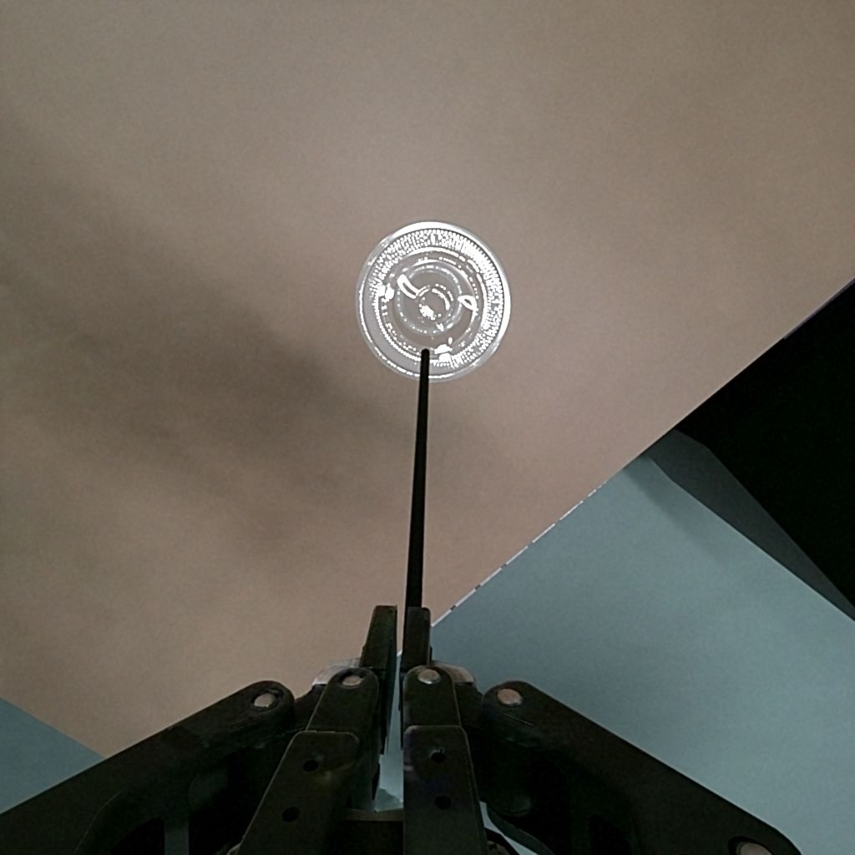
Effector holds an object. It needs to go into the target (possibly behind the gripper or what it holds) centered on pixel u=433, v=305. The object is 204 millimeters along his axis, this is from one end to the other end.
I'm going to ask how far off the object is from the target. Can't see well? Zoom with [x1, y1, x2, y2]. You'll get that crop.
[250, 160, 590, 500]
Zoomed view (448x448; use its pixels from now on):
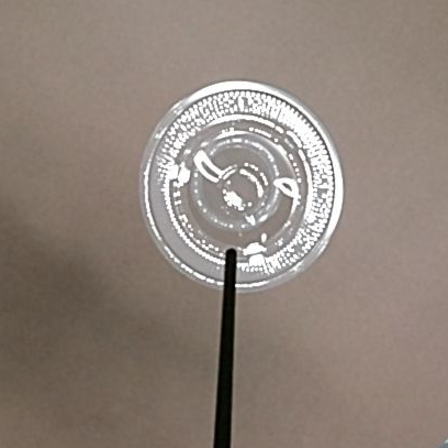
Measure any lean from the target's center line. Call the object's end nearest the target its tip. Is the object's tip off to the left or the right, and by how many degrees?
The right, 2°
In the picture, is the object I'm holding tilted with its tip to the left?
No
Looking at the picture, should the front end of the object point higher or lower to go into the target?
lower
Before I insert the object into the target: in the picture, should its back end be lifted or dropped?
Lifted
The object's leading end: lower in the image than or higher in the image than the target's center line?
Lower
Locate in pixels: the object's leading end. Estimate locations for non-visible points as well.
[231, 253]
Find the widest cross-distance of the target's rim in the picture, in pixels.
194 px
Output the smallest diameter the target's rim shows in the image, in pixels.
186 px
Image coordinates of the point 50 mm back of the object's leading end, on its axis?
[228, 313]
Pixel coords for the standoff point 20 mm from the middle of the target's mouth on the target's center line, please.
[242, 193]
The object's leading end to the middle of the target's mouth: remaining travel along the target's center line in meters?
Unclear from nearly end-on: about 0.0060 to 0.0370 m. A side view would help.
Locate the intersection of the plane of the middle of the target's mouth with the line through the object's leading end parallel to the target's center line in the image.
[231, 249]
